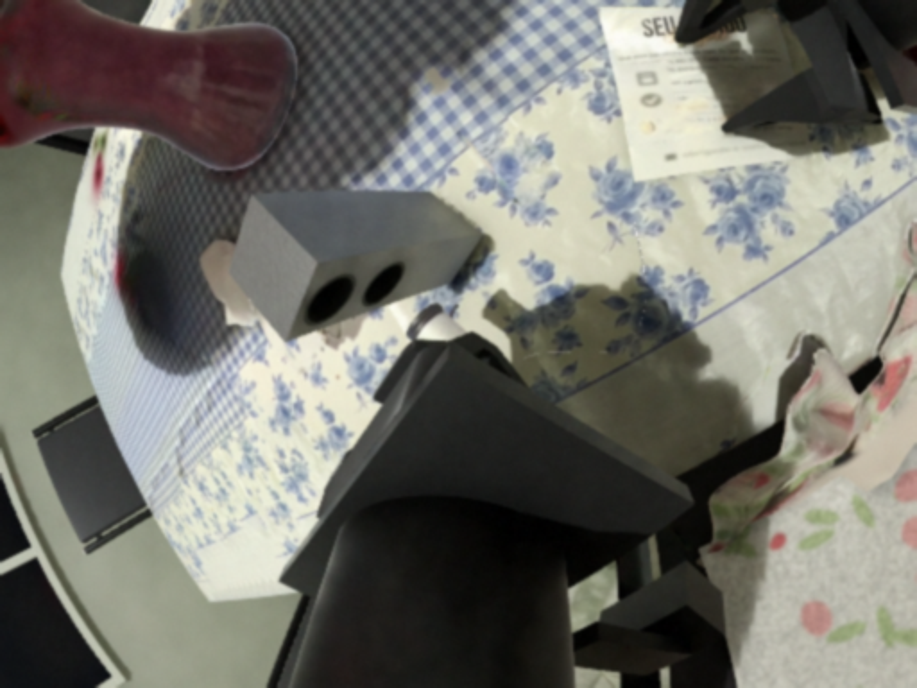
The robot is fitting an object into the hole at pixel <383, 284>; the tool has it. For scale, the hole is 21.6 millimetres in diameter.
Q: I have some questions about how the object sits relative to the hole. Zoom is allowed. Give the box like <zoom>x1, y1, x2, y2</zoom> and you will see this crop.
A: <zoom>320, 230, 500, 410</zoom>
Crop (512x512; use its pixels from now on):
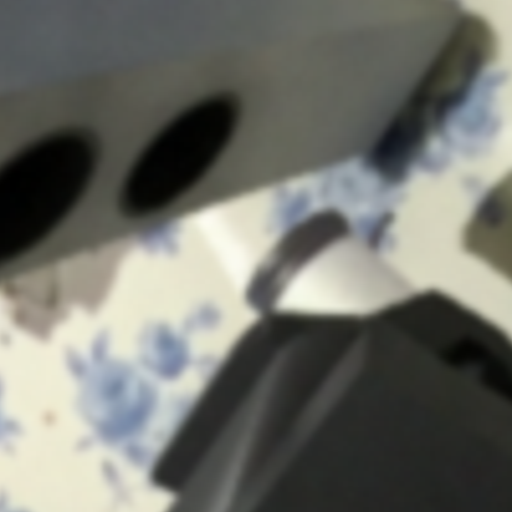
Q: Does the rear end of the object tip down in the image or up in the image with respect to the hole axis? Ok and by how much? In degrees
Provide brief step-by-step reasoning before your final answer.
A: Leading end at [290, 256]
10 mm back along its center line: [335, 298]
If it were straight, that would be at [335, 299]
The difference has a component of 0.1 px up in the image
At about 6.47 px/mm, that's 0.1 / 6.47 = 0.0 mm
Its rear end leans asin(0.0 / 10) = 0° that way
=> 0°
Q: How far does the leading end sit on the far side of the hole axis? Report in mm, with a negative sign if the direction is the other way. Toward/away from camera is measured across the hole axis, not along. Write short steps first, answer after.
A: Leading end at [290, 256], hole at [181, 156]
Gap along the axis ≈ 20.0 mm
Pushed straight in, it lands at [203, 175]
Its miss has a component of 29.6 px away from the camera
Scale that way ≈ 2.41 px/mm
Offset = 29.6 / 2.41 = 12.3 mm
=> 12.3
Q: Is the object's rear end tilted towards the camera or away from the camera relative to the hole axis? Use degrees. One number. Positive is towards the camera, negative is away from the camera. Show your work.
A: If it were straight, the object would be seen about 74° from end-on
It's seen about 73° from end-on
Its rear end leans 74 - 73 = 1° towards the camera, so its leading end points away from the camera
=> 1
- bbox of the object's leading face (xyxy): [241, 206, 337, 305]
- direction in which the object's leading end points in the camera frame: [-0.72, -0.67, 0.20]
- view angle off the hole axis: 67°
